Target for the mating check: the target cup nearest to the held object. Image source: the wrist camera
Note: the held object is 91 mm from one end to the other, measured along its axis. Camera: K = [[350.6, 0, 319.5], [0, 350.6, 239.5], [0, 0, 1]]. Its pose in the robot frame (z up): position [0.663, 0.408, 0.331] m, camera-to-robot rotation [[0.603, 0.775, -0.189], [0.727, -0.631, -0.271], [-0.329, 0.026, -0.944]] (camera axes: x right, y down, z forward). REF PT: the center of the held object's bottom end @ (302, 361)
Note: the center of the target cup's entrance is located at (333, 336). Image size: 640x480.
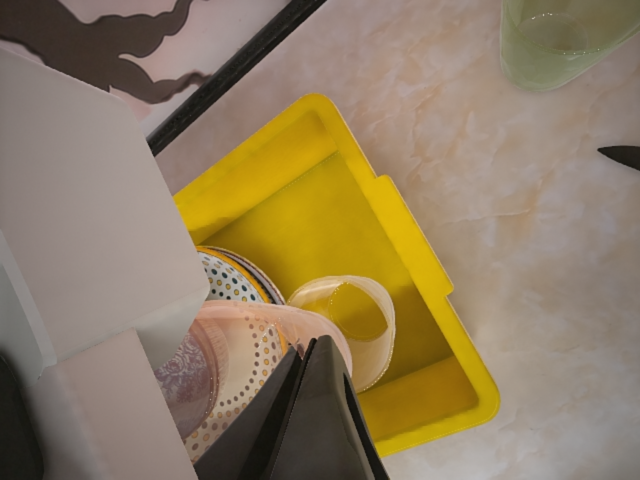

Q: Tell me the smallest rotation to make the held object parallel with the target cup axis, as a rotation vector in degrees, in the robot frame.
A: [6, 5, 0]

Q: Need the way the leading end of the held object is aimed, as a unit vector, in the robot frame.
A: [0.09, -0.10, -0.99]

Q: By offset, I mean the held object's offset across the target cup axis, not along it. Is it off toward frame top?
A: No

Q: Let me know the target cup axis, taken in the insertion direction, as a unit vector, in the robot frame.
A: [0.00, 0.00, -1.00]

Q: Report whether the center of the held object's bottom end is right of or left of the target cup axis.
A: left

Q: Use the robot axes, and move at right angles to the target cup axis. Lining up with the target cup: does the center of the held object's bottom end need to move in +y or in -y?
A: +y

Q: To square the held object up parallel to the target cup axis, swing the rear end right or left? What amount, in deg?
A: left, 1.3°

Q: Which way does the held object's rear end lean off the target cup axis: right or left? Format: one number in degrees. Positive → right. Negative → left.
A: 1.3

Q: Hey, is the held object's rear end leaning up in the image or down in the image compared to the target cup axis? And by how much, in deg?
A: up, 7.7°

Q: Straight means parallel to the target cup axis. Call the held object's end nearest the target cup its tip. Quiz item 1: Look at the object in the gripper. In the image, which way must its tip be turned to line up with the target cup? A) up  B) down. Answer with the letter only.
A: A

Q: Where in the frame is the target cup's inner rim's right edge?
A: (390, 342)

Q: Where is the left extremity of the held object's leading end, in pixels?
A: (257, 356)

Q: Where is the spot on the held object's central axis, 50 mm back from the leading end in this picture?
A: (265, 385)

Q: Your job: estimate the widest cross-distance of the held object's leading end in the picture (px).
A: 106 px

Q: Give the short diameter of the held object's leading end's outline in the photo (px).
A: 94 px

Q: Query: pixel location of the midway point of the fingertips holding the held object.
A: (312, 356)

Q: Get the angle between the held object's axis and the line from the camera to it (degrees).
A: 23.9°

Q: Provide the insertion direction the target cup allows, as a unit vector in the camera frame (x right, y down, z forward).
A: [0.33, -0.03, 0.94]

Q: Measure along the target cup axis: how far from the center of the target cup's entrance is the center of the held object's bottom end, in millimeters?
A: 39 mm

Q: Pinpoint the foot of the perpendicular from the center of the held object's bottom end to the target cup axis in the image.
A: (314, 354)

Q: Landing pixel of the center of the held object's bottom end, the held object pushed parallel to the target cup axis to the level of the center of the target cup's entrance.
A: (323, 342)
